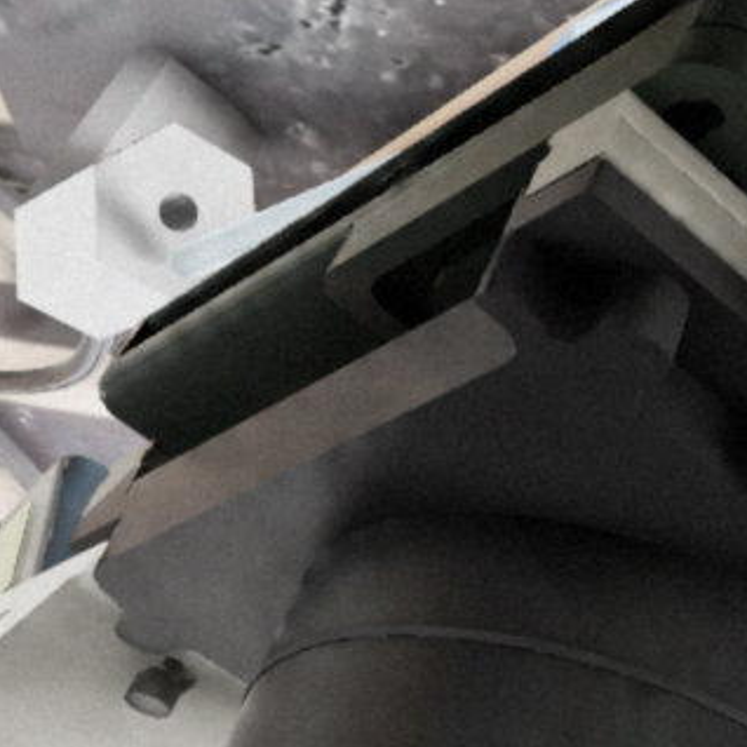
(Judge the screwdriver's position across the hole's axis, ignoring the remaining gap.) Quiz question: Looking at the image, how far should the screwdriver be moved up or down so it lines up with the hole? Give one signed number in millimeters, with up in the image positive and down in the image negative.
+10.2 mm
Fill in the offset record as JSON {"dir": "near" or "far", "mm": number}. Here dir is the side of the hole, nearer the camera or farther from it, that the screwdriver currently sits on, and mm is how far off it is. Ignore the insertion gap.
{"dir": "near", "mm": 6.8}
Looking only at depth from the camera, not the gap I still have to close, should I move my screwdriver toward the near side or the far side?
Toward the far side.
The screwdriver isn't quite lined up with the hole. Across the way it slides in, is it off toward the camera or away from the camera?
toward
